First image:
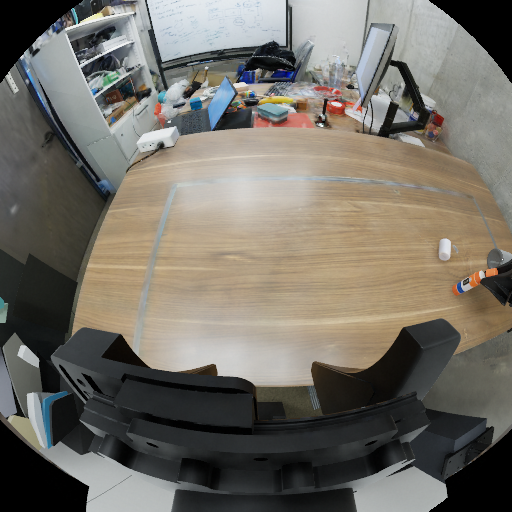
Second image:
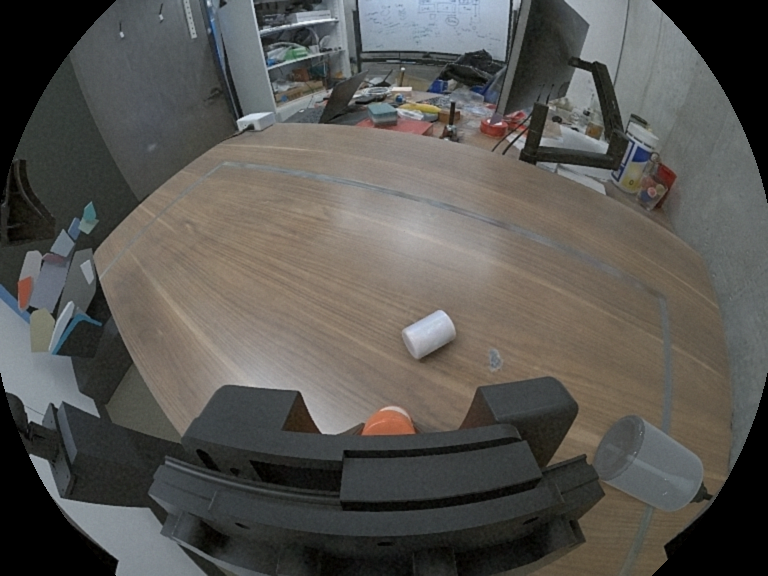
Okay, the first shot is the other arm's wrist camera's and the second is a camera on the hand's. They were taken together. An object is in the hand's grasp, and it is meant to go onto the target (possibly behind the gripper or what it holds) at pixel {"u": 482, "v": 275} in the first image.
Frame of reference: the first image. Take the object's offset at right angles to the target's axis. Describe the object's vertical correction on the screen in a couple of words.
Move it up
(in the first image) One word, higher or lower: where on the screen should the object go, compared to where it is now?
higher
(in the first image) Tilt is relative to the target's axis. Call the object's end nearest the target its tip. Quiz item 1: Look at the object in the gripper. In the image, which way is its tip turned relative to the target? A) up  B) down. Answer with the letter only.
A
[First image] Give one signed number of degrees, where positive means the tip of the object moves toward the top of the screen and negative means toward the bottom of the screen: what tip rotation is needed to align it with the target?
-17
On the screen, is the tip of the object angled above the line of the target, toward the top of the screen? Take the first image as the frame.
Yes
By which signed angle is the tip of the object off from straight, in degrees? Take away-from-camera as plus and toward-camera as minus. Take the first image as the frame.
-9°
